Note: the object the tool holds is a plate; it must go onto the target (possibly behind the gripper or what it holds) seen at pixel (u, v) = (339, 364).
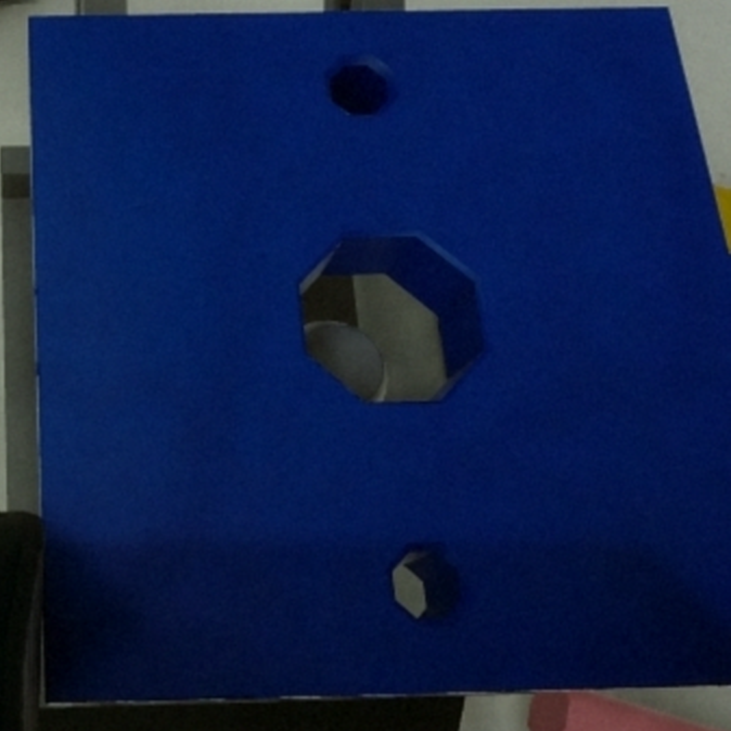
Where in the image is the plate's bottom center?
(360, 350)

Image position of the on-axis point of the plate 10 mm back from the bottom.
(386, 322)

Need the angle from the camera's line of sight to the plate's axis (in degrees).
28 degrees

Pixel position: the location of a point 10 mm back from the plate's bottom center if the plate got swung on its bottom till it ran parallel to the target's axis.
(387, 324)

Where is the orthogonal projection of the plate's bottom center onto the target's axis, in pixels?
(344, 360)

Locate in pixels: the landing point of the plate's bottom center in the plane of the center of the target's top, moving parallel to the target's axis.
(355, 355)

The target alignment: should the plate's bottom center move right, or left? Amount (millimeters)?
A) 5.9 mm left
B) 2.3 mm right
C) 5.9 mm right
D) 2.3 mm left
D

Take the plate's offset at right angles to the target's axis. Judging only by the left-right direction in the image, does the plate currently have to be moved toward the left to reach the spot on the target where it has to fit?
Yes

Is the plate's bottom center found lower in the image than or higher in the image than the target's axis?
Higher

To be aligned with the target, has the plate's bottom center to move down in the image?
Yes

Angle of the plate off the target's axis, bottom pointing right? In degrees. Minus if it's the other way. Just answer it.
1
